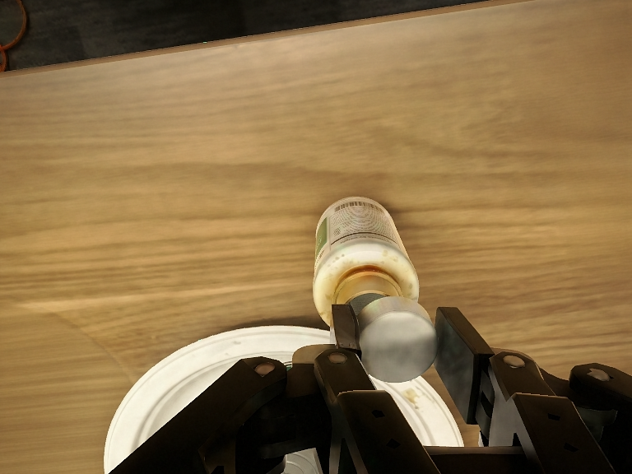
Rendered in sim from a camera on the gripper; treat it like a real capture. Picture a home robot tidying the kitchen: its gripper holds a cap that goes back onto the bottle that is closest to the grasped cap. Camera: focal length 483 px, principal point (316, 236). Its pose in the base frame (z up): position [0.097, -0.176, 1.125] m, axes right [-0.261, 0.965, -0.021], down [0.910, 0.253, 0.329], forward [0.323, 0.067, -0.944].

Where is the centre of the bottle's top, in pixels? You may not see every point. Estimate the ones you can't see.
(370, 318)
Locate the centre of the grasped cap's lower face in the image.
(391, 332)
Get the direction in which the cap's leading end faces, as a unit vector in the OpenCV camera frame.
[-0.04, -0.30, 0.95]
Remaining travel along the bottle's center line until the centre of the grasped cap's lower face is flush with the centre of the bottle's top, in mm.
6 mm
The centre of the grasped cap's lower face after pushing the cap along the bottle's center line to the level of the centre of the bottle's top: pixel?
(389, 323)
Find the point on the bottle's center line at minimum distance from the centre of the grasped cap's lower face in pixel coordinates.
(372, 326)
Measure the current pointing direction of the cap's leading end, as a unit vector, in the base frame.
[0.05, -0.05, -1.00]
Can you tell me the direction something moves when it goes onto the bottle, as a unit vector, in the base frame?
[0.00, 0.00, -1.00]
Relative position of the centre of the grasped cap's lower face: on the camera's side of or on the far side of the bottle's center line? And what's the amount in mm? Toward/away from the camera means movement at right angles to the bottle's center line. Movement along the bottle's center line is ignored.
far side, 3 mm
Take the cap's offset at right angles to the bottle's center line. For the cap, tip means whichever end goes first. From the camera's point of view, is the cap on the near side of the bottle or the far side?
The far side.
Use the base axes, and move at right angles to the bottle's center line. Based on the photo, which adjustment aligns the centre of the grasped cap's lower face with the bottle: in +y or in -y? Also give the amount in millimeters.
-y, 7 mm
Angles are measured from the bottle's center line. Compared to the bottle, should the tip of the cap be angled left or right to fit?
Right.
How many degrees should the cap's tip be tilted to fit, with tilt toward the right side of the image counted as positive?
4°
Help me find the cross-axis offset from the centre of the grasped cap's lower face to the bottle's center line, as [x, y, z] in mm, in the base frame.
[-0.1, -7.0, 0.0]
